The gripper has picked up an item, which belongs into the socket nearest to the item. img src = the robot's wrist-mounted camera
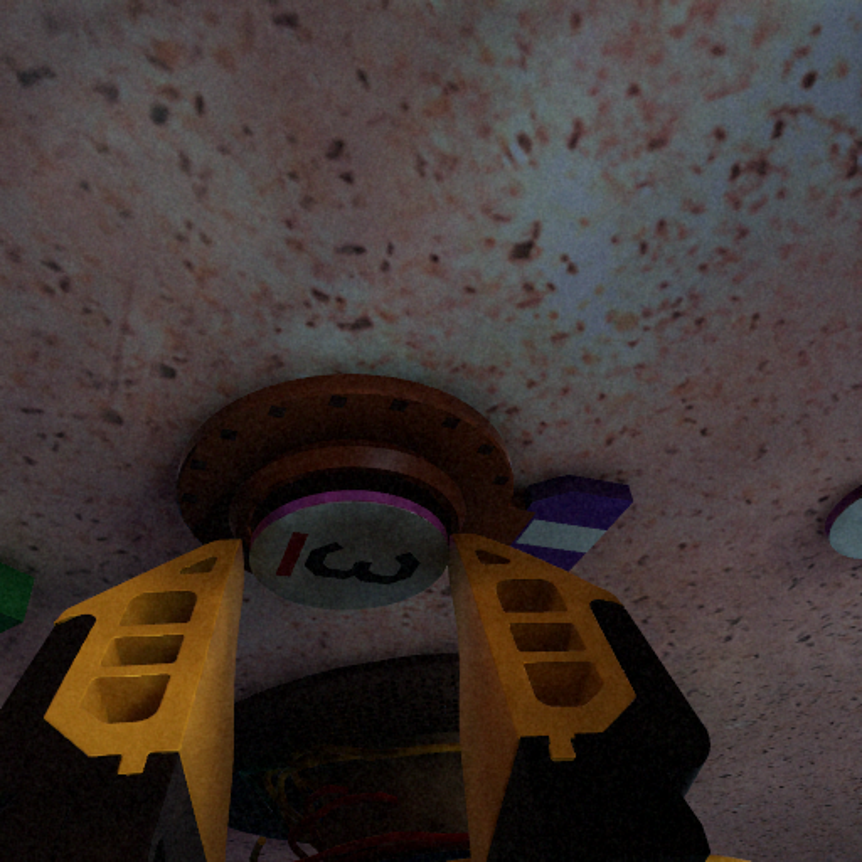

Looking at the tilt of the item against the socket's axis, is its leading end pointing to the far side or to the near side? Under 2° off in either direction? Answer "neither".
neither
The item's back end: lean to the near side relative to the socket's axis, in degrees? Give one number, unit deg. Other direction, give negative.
0
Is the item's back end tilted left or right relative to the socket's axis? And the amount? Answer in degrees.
Left, 1°
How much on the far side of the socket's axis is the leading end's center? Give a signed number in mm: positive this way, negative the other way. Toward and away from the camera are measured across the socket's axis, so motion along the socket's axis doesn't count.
-2.8
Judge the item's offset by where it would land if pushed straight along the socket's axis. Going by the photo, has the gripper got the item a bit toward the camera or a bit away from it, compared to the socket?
A bit toward the camera, 2.8 mm.
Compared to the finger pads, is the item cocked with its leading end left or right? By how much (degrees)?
0°
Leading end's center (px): [350, 547]
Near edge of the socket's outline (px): [347, 472]
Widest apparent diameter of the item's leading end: 197 px
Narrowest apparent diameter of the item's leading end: 108 px
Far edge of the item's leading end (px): [351, 597]
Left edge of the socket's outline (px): [245, 538]
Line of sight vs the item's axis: 57°
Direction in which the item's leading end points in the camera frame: [-0.07, -0.76, 0.65]
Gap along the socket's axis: 4.9 mm
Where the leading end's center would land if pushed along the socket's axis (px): [349, 527]
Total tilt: 1°
